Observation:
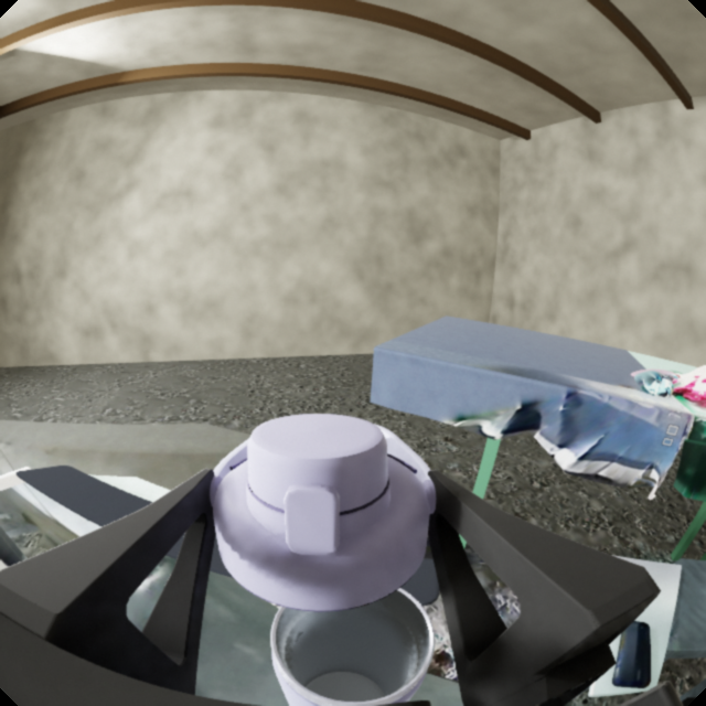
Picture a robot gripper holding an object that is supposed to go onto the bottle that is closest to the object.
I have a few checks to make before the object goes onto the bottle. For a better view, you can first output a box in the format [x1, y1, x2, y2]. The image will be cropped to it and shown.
[110, 296, 520, 706]
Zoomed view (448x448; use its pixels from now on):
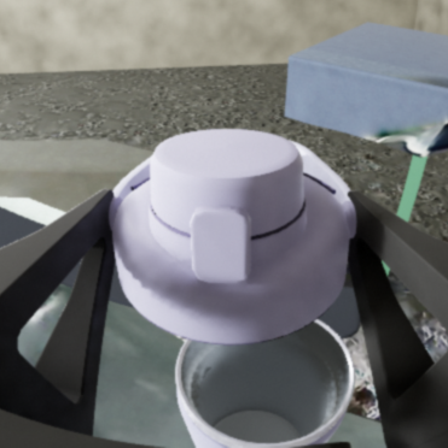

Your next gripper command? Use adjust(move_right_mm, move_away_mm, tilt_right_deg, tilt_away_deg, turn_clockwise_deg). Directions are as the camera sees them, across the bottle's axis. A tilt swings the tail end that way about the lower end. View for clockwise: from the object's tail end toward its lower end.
adjust(12.9, -17.3, 2, -10, 0)
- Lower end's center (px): (232, 264)
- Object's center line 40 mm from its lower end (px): (229, 148)
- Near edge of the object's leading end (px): (220, 346)
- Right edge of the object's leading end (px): (342, 263)
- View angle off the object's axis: 52.2°
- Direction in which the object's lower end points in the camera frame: [-0.01, 0.99, 0.11]
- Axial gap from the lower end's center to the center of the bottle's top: 41 mm
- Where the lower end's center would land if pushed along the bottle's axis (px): (232, 330)
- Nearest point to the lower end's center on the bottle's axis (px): (273, 309)
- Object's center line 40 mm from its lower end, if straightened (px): (232, 160)
